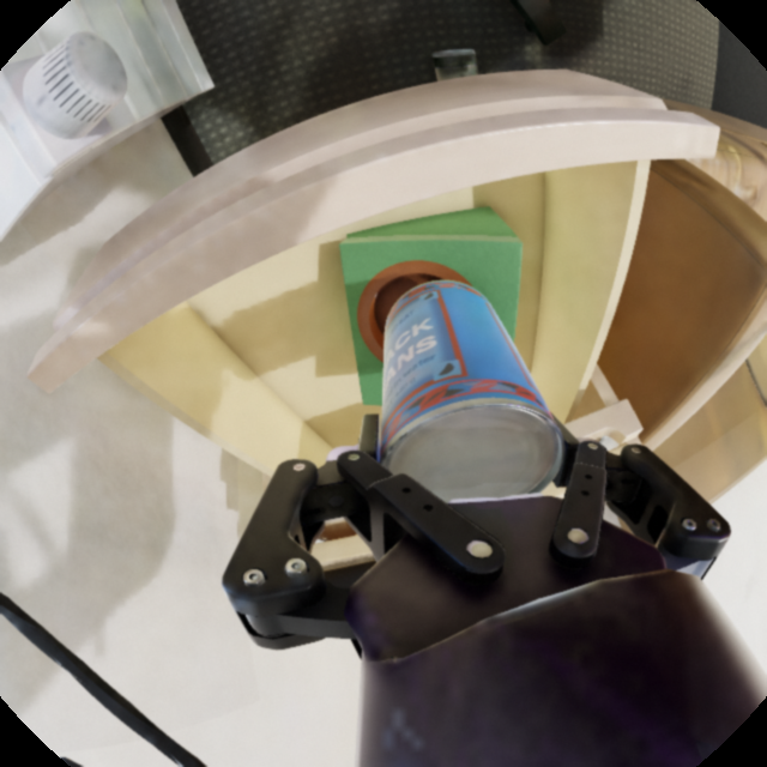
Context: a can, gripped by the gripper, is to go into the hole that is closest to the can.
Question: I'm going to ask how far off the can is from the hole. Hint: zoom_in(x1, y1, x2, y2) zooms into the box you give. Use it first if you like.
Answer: zoom_in(230, 140, 620, 530)
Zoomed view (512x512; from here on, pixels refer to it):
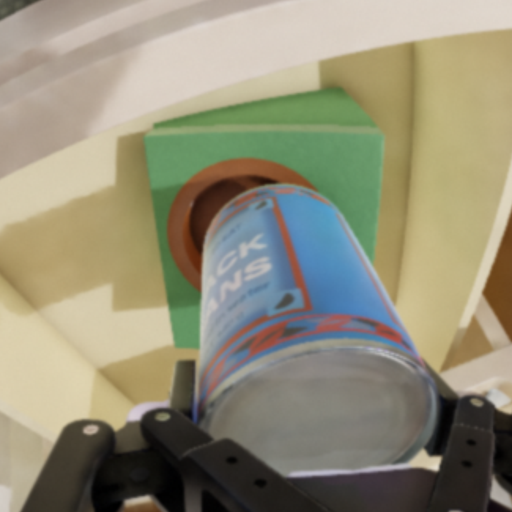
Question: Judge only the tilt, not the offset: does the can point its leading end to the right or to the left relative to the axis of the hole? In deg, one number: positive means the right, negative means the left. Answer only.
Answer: -10
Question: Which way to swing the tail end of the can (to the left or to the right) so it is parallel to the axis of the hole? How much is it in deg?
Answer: Left, 10°
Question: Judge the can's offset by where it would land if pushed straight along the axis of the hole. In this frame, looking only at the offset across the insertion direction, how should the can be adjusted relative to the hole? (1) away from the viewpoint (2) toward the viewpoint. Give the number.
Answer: 1
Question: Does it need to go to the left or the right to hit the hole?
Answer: left
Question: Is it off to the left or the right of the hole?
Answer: right
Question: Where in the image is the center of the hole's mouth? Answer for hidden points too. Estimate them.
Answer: (249, 240)
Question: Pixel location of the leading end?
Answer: (278, 253)
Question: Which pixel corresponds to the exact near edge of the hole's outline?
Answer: (260, 175)
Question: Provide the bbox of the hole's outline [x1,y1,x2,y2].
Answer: [183, 174, 318, 297]
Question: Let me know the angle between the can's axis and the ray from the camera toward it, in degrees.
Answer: 30°
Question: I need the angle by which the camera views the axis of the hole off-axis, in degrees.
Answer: 27°
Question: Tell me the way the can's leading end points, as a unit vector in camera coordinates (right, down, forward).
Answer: [0.02, -0.61, 0.79]
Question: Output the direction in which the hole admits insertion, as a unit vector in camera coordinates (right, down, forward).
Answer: [0.20, -0.58, 0.79]
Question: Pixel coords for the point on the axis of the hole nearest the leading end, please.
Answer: (244, 259)
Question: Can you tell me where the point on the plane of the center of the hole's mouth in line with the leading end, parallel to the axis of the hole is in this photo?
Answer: (280, 234)
